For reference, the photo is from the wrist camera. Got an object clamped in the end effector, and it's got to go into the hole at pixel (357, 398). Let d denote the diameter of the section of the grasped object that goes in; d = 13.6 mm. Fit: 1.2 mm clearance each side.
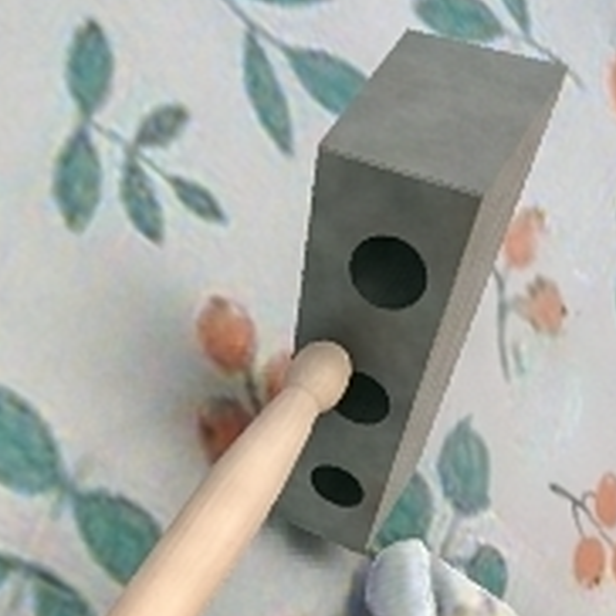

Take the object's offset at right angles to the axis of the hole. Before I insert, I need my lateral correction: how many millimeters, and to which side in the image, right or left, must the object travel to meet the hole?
10.4 mm, right
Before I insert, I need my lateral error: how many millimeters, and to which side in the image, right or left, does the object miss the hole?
10.4 mm, left
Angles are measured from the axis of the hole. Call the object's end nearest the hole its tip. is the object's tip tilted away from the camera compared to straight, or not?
no
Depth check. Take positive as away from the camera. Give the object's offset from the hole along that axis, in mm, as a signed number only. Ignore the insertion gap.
-8.8
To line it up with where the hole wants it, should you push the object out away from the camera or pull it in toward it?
Push out
